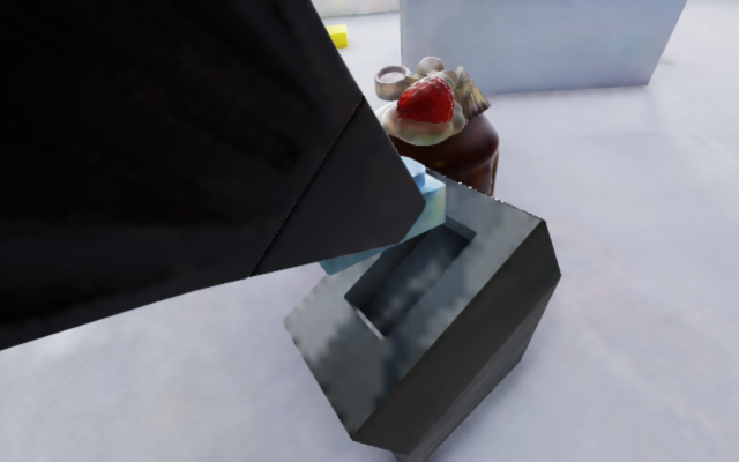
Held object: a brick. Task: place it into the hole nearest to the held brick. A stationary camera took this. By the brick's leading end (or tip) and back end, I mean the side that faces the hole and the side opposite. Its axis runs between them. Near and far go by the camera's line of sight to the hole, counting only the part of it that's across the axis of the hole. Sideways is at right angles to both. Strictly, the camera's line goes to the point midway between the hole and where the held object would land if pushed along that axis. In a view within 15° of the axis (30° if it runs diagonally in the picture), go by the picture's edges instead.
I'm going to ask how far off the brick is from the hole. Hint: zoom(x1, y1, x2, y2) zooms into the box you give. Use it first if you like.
zoom(220, 110, 510, 400)
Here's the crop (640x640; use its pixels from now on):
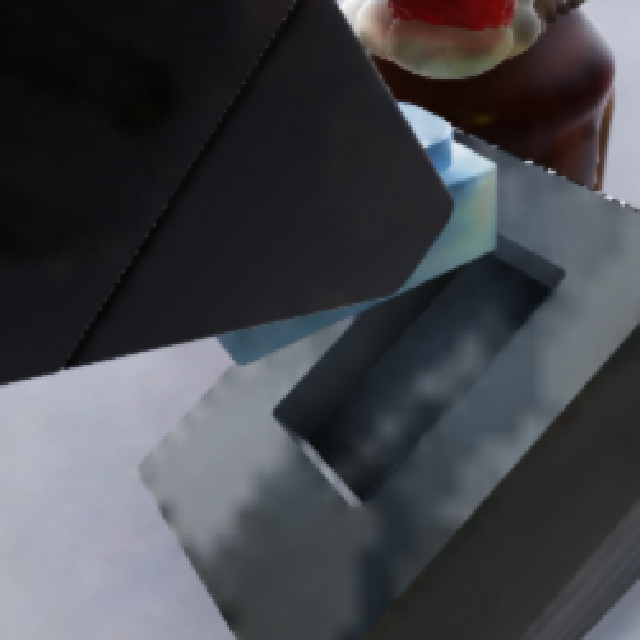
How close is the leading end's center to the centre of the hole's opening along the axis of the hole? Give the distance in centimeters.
1.2 cm
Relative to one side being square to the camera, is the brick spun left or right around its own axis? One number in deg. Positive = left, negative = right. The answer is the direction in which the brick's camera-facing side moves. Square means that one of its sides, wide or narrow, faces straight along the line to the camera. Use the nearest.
-28.0
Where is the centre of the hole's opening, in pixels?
(410, 346)
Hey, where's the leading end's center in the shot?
(337, 268)
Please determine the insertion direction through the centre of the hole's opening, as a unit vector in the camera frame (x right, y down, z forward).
[0.50, 0.54, 0.68]
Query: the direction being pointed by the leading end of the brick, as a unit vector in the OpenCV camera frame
[0.10, 0.81, 0.57]
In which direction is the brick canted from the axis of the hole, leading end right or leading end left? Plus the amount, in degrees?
28.5° left
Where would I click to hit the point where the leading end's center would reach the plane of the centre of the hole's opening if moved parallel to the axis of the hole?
(387, 322)
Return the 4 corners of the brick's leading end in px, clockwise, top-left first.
(175, 288), (412, 191), (499, 247), (239, 369)
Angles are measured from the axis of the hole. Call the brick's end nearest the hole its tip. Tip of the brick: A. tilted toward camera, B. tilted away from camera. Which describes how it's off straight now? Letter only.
A
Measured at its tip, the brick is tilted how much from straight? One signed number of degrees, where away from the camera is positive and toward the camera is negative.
-2.3°
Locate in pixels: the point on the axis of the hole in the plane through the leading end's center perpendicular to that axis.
(361, 292)
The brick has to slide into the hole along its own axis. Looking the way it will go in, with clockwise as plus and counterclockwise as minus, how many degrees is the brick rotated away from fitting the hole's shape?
+2.2°
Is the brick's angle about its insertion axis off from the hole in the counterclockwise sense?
No.
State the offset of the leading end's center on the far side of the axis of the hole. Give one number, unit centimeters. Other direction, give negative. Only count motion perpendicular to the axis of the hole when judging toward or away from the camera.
0.5
